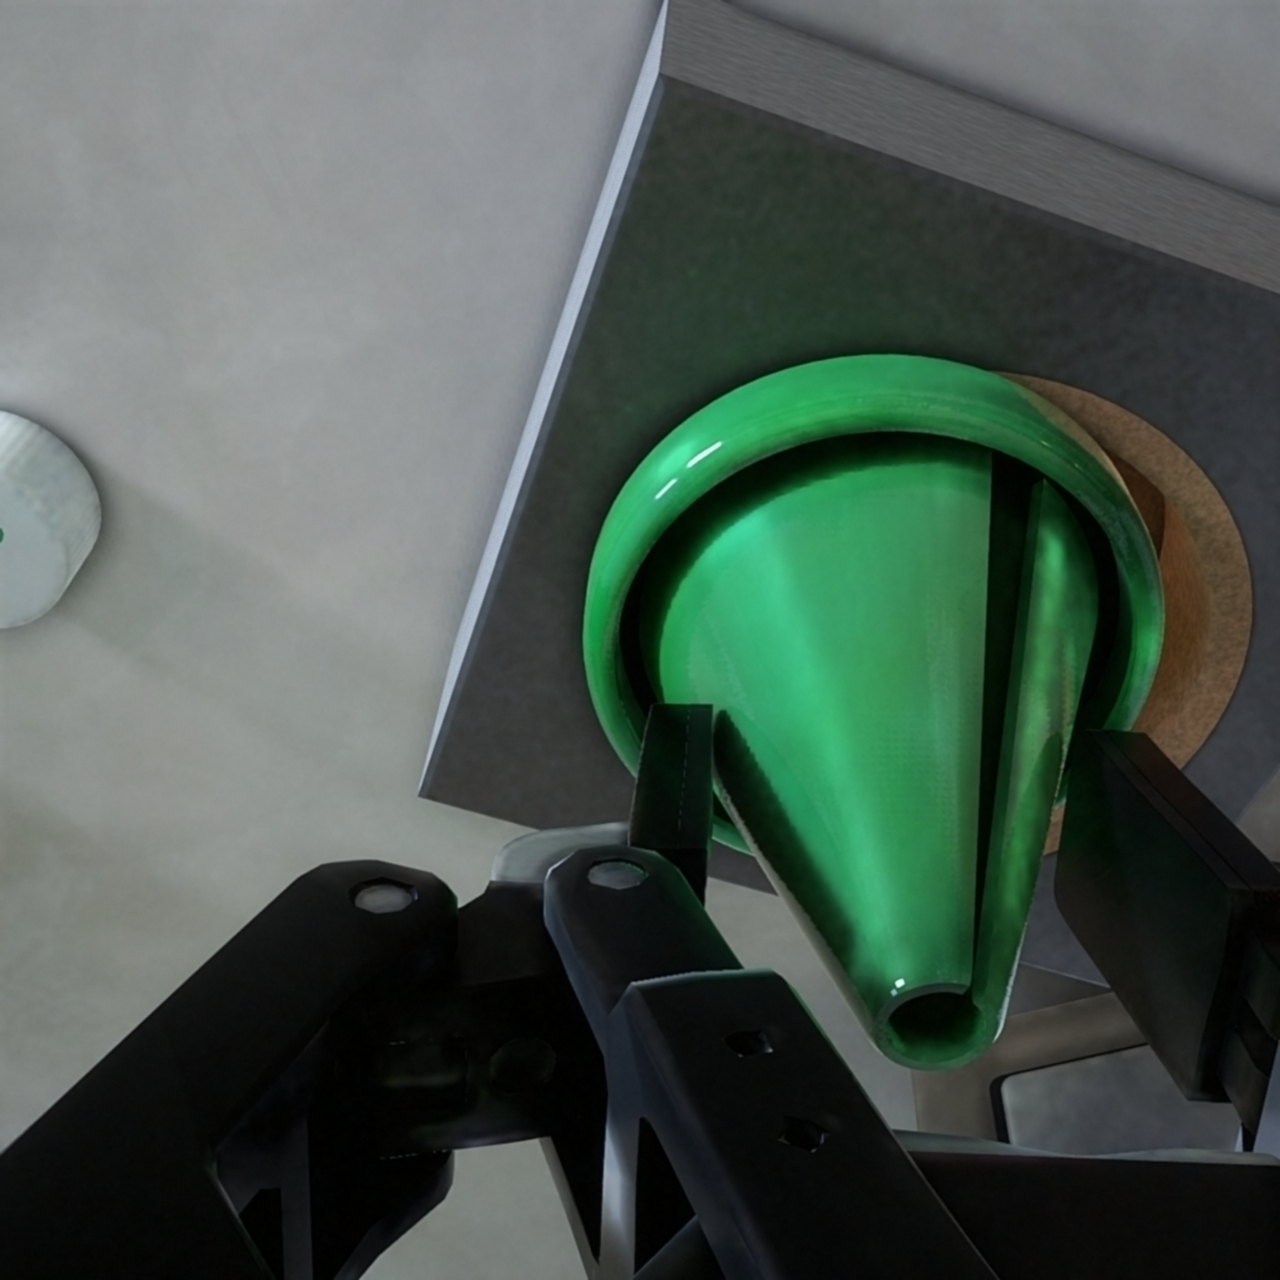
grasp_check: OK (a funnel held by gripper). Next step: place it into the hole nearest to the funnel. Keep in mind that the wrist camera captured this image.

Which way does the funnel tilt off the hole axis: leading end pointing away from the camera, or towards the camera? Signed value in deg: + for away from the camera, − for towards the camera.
2
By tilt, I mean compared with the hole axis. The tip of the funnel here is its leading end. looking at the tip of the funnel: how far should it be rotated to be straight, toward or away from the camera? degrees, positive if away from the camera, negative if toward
-2°
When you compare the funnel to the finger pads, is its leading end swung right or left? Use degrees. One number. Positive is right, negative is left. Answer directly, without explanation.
0
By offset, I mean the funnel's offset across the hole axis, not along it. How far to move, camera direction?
9.5 mm away from the camera.
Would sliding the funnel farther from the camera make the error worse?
No
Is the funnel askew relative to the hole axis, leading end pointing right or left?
Left
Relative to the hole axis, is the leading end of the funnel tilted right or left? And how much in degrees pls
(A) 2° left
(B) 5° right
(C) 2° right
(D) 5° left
A
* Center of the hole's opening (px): [927, 653]
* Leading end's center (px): [863, 612]
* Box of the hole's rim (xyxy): [657, 411, 1209, 851]
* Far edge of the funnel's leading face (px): [897, 822]
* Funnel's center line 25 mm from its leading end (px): [884, 731]
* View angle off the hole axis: 37°
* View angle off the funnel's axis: 33°
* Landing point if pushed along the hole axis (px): [862, 603]
